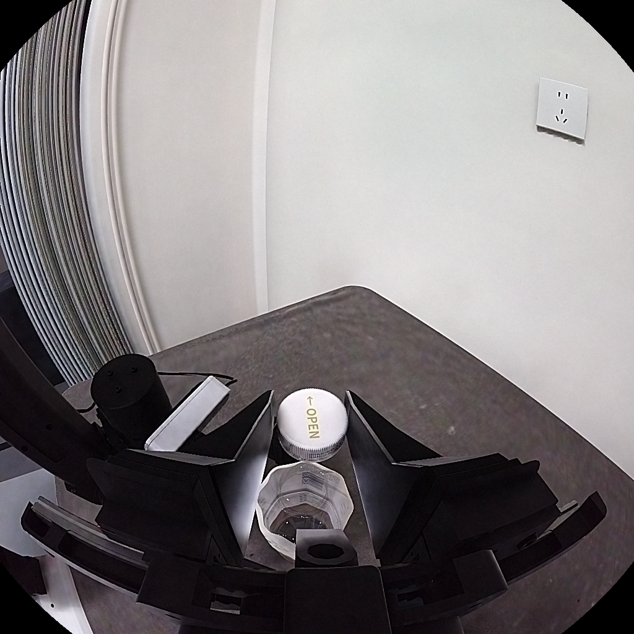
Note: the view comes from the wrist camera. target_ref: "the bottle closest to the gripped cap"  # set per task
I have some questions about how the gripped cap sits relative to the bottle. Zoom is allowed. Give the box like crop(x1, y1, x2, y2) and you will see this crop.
crop(240, 370, 400, 530)
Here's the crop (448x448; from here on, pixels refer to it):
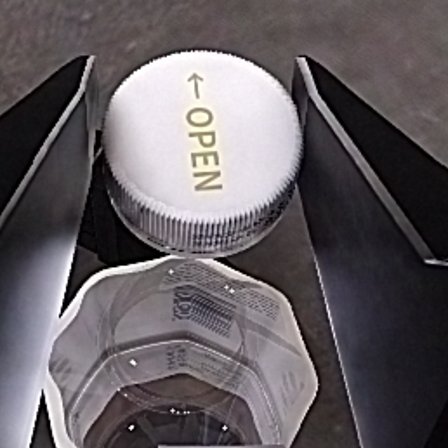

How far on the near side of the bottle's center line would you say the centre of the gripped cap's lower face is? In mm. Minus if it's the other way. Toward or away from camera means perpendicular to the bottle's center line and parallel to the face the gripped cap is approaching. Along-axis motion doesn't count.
-15.2
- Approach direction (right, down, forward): [-0.04, 0.82, 0.58]
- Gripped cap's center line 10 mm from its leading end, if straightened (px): [201, 141]
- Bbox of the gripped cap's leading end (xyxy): [106, 97, 291, 260]
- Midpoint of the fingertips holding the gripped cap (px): [200, 80]
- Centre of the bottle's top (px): [178, 316]
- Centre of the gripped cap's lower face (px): [199, 174]

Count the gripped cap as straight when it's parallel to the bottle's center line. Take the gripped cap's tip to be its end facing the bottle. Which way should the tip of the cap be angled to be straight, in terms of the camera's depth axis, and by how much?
Toward the camera, 4°

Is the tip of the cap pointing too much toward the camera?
No
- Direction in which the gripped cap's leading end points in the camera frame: [-0.06, 0.77, 0.64]
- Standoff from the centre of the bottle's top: 26.7 mm
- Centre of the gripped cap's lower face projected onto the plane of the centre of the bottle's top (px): [195, 244]
